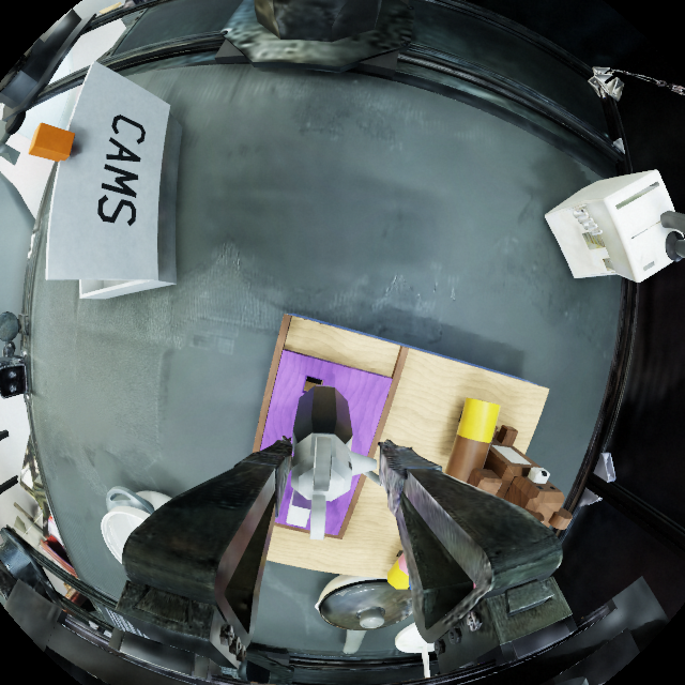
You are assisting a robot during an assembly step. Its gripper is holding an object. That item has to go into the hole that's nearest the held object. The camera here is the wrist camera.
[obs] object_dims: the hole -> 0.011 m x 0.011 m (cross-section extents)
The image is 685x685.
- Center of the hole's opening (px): (313, 386)
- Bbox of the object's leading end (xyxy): [316, 383, 330, 397]
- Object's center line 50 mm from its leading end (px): (322, 433)

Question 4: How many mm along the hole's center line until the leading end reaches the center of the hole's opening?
Can't tell exactly when looking along the axis: probably 0 to 16 mm. A side view would settle it.
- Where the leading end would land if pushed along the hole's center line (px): (323, 387)

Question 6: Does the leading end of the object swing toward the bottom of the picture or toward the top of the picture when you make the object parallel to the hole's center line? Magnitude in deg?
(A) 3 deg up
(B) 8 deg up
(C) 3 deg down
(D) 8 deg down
D

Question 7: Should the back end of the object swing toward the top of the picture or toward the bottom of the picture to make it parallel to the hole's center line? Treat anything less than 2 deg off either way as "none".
Up

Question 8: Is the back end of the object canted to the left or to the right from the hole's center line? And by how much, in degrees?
0 deg

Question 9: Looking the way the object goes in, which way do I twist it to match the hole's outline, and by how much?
Clockwise, 11°

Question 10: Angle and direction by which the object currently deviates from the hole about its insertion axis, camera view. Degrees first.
11° counterclockwise
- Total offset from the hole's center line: 6.9 mm
